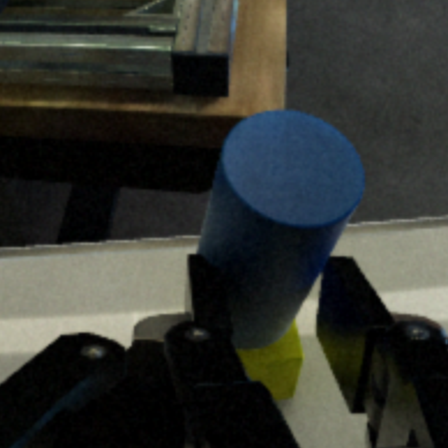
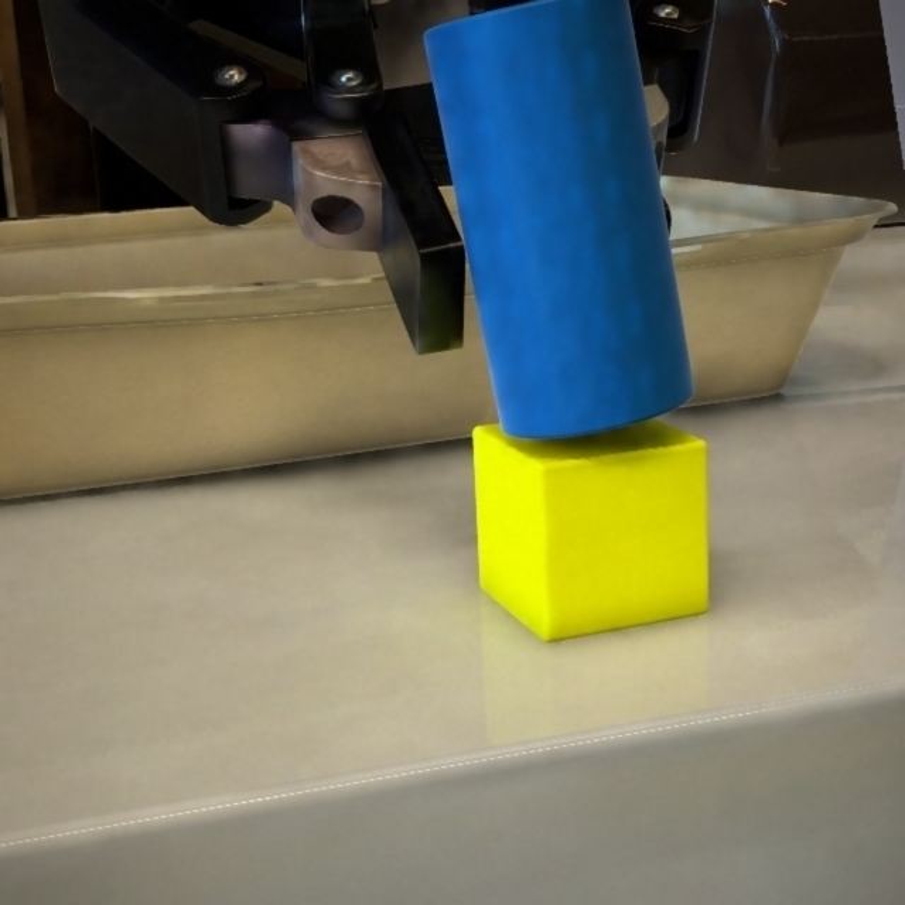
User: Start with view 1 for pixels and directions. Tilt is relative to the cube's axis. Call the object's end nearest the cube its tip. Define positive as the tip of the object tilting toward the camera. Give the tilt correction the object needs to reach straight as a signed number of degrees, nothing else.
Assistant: 4.1
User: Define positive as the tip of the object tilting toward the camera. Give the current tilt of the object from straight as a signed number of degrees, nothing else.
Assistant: -4.1
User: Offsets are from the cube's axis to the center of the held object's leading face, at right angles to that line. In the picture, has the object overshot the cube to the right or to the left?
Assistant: It has overshot to the left.
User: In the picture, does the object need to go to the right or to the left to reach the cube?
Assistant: It needs to go to the right.
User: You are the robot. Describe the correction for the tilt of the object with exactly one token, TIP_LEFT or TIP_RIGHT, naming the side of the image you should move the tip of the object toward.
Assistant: TIP_RIGHT
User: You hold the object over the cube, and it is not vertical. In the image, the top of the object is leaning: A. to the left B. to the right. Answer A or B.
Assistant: B
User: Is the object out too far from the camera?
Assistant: Yes
